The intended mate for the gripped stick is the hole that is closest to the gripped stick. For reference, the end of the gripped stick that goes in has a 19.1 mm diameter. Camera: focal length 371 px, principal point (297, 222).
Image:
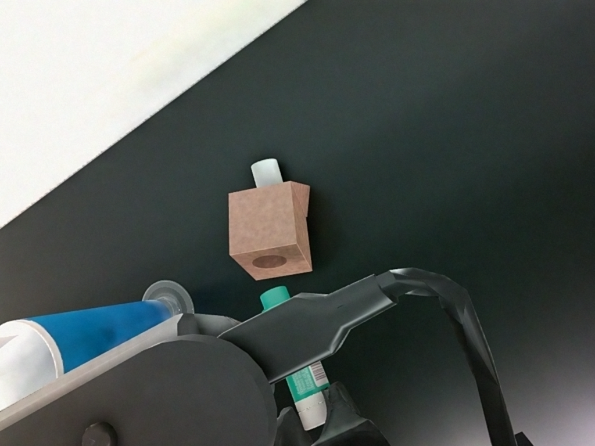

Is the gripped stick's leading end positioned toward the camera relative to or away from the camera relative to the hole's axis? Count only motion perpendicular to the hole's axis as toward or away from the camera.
Toward

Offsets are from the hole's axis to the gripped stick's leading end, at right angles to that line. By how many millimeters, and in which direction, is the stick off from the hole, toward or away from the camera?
15 mm toward the camera

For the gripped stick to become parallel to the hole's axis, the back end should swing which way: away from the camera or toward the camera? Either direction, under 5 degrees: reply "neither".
neither

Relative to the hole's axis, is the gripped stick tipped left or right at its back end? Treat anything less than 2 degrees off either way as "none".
Right

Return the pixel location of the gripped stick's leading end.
(273, 292)

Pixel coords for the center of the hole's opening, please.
(269, 262)

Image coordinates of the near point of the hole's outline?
(269, 255)

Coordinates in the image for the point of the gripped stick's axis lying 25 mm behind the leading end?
(289, 335)

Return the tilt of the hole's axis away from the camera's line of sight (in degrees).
68.3 degrees

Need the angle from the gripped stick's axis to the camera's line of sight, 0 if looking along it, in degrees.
74.7 degrees

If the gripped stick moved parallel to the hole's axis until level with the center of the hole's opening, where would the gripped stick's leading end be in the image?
(270, 252)

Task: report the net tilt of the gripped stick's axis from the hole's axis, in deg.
16.9 degrees
